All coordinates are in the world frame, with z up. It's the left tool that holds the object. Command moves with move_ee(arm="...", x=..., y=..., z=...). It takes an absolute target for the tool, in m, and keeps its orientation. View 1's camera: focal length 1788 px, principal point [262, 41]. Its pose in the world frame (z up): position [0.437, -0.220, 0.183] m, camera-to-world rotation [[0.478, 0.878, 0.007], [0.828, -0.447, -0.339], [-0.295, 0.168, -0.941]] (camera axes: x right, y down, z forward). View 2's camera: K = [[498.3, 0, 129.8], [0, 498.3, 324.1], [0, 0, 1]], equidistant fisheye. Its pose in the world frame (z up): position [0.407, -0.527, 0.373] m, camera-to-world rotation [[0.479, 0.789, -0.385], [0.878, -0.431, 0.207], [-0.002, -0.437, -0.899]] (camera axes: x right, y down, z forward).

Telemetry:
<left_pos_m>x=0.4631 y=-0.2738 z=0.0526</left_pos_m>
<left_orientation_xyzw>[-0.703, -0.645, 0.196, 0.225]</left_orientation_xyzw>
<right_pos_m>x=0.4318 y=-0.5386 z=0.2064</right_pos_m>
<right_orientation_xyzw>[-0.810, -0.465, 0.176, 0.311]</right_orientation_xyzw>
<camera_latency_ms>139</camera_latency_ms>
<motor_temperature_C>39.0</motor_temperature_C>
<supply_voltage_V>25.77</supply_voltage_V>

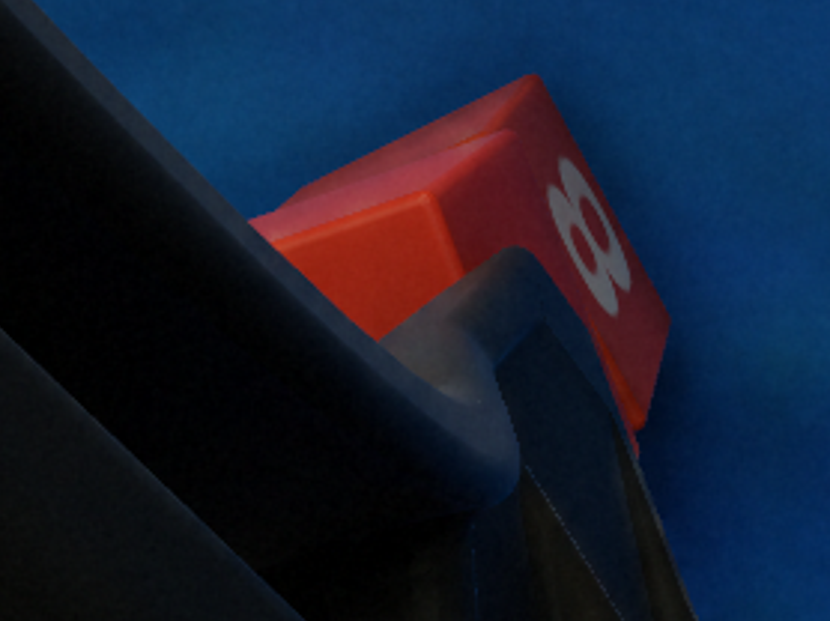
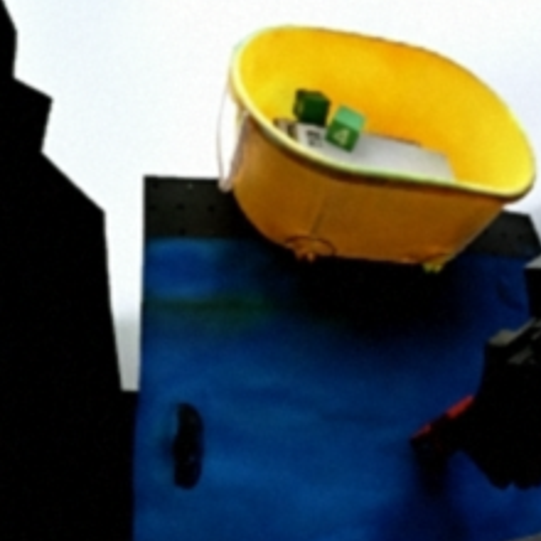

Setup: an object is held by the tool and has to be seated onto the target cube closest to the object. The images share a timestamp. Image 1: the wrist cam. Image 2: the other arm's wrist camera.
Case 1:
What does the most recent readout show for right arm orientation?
[-0.810, -0.465, 0.176, 0.311]
